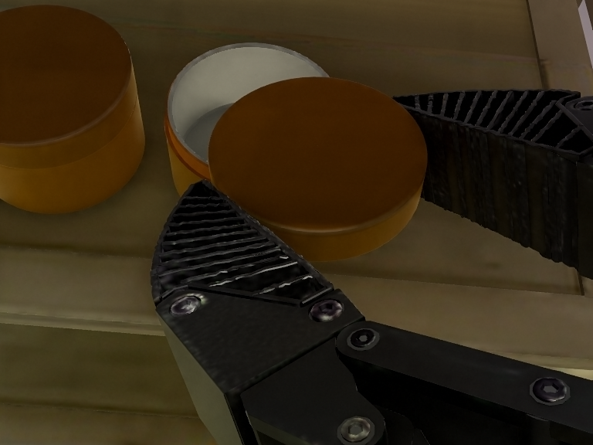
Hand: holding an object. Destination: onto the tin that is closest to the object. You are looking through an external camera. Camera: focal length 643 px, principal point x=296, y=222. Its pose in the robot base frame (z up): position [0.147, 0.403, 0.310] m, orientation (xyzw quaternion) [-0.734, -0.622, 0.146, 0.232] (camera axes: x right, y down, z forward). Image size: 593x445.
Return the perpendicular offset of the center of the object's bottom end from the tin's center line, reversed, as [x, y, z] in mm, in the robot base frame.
[-32.0, -10.3, 0.0]

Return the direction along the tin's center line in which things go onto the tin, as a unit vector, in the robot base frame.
[0.00, 0.00, -1.00]

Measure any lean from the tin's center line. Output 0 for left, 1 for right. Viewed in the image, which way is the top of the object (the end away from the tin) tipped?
0

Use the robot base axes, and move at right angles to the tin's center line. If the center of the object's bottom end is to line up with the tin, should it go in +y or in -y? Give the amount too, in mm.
-y, 10.3 mm

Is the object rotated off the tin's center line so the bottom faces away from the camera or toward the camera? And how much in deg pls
Toward, 7°

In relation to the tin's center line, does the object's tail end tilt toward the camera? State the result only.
No

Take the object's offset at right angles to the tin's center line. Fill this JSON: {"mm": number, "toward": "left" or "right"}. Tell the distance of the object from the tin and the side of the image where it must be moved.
{"mm": 17.8, "toward": "left"}

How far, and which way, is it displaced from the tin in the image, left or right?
17.8 mm right

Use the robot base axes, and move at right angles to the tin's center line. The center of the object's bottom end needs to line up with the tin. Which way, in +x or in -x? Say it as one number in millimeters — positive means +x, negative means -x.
-32.0

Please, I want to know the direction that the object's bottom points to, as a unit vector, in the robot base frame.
[0.14, 0.05, -0.99]

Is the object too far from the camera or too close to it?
Too close to the camera, by 28.5 mm.

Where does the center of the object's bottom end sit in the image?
x=316, y=177

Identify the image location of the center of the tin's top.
x=255, y=104

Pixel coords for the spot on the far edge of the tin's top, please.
x=263, y=41

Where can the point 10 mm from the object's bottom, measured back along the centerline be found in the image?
x=317, y=148

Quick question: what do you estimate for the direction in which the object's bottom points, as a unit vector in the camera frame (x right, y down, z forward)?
[0.00, 0.63, 0.78]

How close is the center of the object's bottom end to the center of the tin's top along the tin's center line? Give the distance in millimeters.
7.2 mm

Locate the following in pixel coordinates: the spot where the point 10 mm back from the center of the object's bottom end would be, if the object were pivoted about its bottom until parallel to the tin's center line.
x=320, y=152

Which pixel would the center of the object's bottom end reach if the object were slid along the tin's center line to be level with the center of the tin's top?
x=313, y=193
